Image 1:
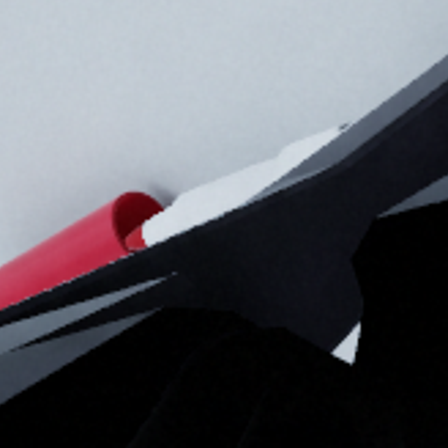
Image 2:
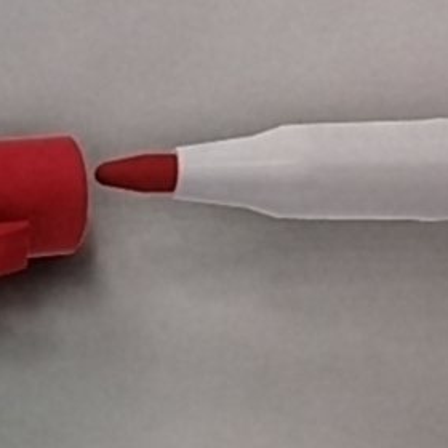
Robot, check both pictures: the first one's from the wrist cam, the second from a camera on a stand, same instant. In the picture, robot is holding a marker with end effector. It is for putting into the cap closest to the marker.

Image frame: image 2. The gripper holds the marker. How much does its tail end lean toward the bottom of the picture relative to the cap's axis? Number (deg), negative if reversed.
4
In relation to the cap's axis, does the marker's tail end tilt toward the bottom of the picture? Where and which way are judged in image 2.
Yes
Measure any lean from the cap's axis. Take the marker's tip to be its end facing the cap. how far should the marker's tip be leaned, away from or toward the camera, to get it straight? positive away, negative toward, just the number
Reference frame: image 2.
-6°
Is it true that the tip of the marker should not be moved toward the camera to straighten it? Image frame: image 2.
No
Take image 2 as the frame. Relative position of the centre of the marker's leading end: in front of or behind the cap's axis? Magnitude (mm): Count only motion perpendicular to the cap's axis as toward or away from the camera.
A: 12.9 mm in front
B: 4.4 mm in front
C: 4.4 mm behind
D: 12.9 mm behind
B
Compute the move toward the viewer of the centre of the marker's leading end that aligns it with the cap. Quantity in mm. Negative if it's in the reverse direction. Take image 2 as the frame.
-4.4
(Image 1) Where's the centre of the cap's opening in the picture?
[143, 226]
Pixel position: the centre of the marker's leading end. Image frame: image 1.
[128, 243]
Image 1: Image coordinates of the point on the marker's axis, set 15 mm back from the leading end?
[194, 222]
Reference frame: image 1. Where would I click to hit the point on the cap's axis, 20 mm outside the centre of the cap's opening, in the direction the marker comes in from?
[229, 176]
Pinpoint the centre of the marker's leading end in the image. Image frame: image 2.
[94, 174]
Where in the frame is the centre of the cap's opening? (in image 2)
[70, 194]
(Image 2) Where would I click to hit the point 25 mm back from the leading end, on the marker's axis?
[399, 170]
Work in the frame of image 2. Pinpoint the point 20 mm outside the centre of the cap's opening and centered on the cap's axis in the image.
[292, 175]
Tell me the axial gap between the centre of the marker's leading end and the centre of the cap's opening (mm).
0.9 mm
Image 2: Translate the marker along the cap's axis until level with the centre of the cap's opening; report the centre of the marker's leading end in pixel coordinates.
[84, 174]
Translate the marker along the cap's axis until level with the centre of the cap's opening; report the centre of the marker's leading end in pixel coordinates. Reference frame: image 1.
[124, 244]
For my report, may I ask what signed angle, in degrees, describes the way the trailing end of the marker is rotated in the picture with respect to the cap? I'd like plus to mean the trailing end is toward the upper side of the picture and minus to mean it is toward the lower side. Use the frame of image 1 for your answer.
-7°
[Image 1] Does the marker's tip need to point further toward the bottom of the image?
Yes
